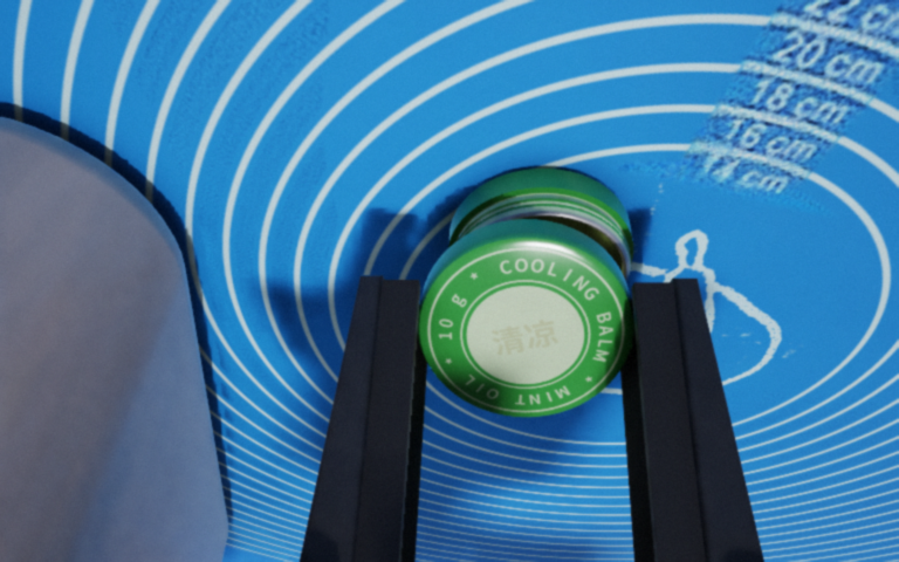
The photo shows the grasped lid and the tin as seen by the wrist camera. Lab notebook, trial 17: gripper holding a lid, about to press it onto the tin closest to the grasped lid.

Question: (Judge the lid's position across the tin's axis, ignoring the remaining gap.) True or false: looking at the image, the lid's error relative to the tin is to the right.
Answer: False

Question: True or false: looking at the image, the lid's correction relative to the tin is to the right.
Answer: True

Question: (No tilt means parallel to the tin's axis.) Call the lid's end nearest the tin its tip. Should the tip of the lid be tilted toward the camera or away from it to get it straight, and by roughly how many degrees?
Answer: Toward the camera, 20.0°
